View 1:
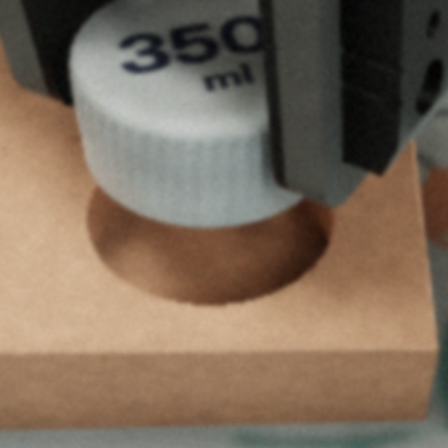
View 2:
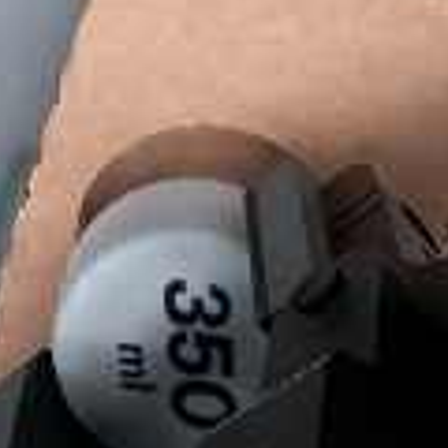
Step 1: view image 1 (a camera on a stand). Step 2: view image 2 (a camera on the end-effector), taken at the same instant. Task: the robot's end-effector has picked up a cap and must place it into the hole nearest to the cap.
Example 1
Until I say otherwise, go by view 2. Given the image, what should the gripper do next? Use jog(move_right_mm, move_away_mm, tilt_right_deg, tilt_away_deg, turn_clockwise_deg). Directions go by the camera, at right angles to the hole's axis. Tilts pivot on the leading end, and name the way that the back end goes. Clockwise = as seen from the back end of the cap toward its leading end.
jog(0.5, -0.1, -1, 0, 0)
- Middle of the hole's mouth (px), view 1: (213, 213)
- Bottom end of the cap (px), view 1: (211, 145)
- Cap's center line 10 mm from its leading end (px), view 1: (206, 81)
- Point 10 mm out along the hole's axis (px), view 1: (210, 158)
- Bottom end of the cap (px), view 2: (194, 297)
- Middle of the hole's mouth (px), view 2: (207, 248)
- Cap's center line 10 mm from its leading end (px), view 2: (190, 339)
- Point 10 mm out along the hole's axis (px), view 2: (201, 286)
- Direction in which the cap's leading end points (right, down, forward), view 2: [0.10, -0.30, 0.95]
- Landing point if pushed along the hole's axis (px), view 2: (202, 248)
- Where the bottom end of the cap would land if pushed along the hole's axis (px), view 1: (215, 216)
